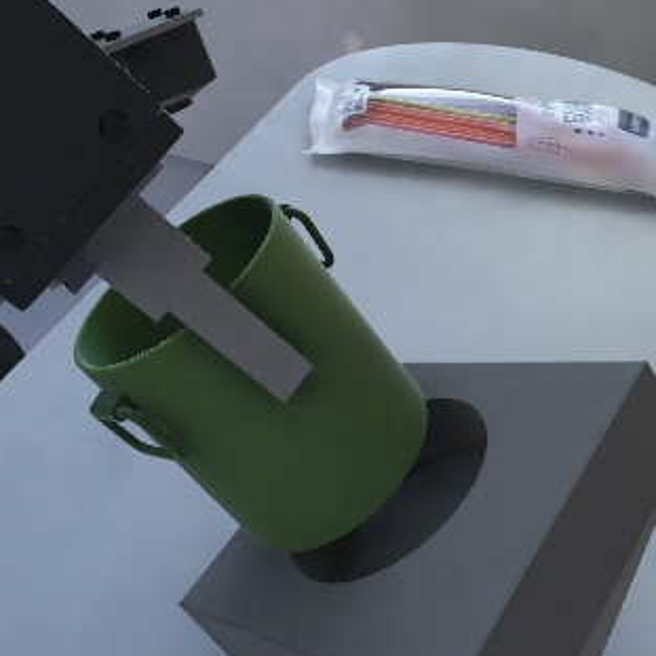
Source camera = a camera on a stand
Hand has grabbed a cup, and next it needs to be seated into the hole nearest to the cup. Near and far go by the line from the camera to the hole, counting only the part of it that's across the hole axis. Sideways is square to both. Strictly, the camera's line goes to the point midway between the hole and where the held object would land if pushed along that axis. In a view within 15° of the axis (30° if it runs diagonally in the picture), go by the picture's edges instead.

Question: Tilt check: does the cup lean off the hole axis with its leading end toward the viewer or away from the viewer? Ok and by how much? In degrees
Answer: 6° away
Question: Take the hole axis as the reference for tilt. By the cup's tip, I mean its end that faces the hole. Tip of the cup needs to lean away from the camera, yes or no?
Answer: No
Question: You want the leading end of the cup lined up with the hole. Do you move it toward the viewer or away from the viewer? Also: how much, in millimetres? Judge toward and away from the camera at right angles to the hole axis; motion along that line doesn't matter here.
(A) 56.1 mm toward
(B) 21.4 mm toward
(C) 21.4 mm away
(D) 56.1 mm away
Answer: B
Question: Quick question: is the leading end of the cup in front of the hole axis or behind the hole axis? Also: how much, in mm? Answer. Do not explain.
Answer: 21.4 mm behind
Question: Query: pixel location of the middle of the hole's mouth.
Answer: (385, 483)
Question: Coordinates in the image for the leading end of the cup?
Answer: (334, 457)
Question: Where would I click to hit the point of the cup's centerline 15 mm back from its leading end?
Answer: (310, 430)
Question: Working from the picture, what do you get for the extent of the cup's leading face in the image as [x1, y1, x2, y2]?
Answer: [246, 374, 428, 553]
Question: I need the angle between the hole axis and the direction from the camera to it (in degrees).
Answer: 59
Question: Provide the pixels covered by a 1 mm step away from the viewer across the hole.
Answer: 1.6
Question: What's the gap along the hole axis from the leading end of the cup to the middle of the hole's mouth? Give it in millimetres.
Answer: 8.2 mm
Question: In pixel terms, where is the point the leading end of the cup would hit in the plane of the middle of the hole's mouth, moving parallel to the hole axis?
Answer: (347, 473)
